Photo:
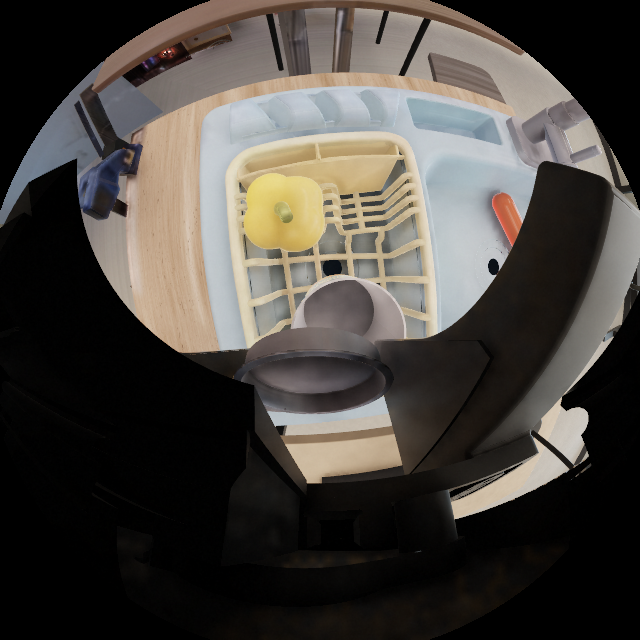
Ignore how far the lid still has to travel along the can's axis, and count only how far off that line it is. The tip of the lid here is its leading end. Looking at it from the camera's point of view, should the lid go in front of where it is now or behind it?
front

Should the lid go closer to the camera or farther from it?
Closer

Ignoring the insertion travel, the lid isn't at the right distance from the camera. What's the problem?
It's too far from the camera.

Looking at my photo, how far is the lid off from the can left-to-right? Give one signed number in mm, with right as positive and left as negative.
-19.5 mm

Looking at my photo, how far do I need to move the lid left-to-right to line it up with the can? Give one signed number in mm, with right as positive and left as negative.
+19.5 mm

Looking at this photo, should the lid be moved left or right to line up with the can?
It should be moved right.

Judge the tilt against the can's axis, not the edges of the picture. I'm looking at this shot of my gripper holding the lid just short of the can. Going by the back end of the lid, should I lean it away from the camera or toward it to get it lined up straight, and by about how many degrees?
Toward the camera, 39°

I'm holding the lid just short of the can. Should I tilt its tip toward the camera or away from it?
Away from the camera.

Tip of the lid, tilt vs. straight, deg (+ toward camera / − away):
39°
